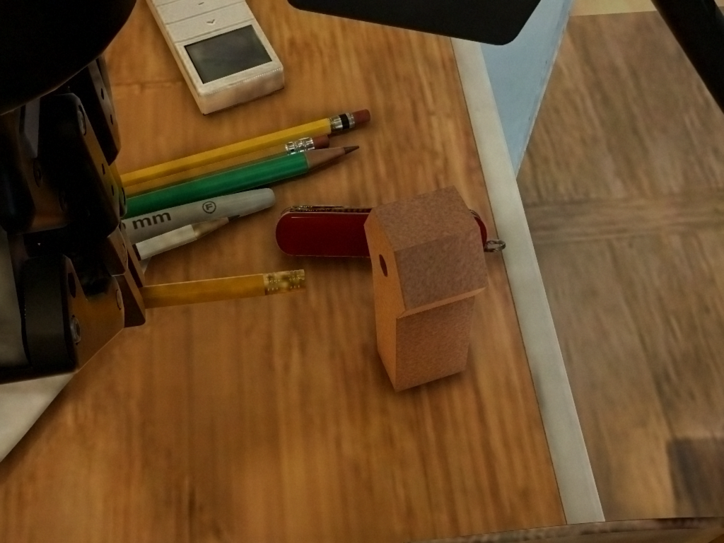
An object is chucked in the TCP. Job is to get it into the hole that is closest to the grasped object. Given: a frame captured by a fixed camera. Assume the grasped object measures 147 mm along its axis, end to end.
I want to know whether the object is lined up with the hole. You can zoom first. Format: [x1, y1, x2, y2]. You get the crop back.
[200, 190, 420, 410]
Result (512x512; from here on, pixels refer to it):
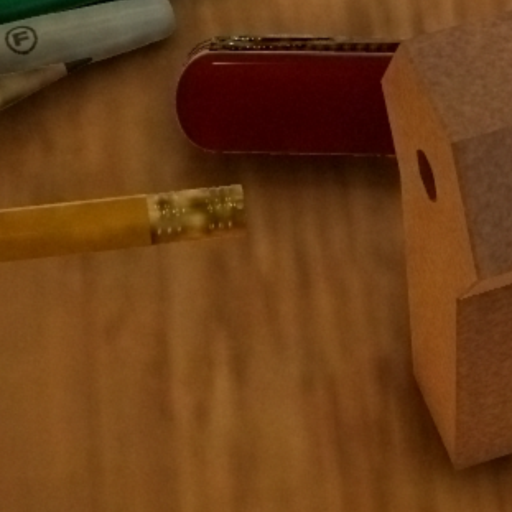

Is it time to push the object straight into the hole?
No. Tilt the object's rear end 10° toward the bottom of the picture and 3° toward the viewer, pivoting on its leading end. Move the object 2.6 mm toward the bottom of the picture and 3.6 mm away from the viewer. Then push it straight in.
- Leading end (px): (243, 209)
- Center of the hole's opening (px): (426, 175)
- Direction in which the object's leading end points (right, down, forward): [0.99, -0.11, 0.13]
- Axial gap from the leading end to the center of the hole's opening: 27.7 mm
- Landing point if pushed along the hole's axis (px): (427, 157)
